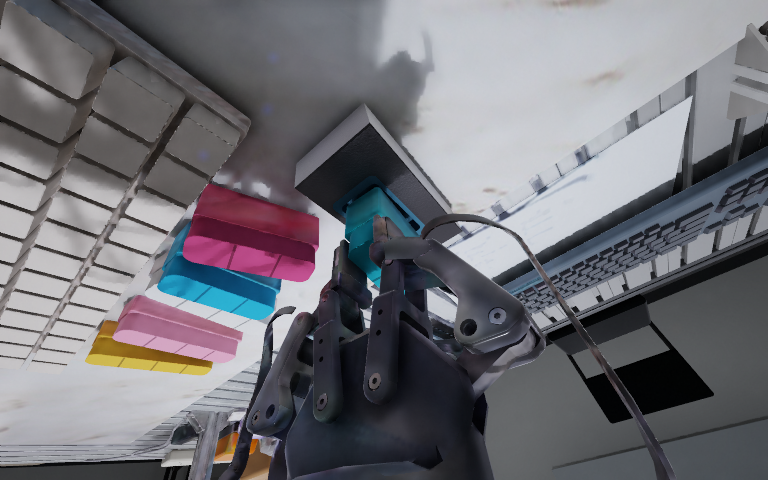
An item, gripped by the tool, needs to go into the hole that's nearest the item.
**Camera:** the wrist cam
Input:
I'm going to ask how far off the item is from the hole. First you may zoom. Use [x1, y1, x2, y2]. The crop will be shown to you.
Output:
[300, 120, 460, 280]
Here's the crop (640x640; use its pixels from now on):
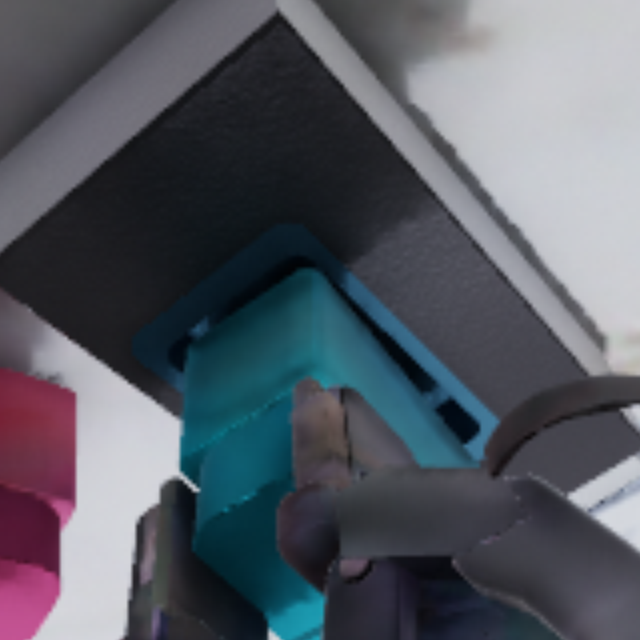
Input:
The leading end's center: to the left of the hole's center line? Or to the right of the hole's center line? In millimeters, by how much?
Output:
0.5 mm right
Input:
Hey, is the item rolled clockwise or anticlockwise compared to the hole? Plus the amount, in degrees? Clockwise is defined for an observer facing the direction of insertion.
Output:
3° clockwise
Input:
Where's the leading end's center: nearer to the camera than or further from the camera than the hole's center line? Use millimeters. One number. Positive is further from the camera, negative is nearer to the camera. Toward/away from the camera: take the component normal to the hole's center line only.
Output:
-0.6
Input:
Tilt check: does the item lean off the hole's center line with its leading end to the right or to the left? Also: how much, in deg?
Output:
6° right
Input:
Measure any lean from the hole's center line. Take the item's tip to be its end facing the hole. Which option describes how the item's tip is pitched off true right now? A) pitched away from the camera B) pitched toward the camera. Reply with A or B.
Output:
A
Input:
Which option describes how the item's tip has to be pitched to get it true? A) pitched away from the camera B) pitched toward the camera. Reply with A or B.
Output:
B
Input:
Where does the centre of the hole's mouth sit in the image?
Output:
x=333, y=395
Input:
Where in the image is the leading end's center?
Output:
x=340, y=414
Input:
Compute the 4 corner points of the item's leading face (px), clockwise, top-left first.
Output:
x=178, y=349, x=311, y=260, x=487, y=474, x=365, y=542
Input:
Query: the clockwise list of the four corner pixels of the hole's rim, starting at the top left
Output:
x=158, y=355, x=299, y=247, x=487, y=430, x=360, y=512
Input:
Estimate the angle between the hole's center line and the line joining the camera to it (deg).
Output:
43
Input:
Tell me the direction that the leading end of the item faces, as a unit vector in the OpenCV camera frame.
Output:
[-0.04, -0.63, 0.78]
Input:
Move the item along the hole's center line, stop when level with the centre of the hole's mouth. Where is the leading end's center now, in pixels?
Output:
x=335, y=392
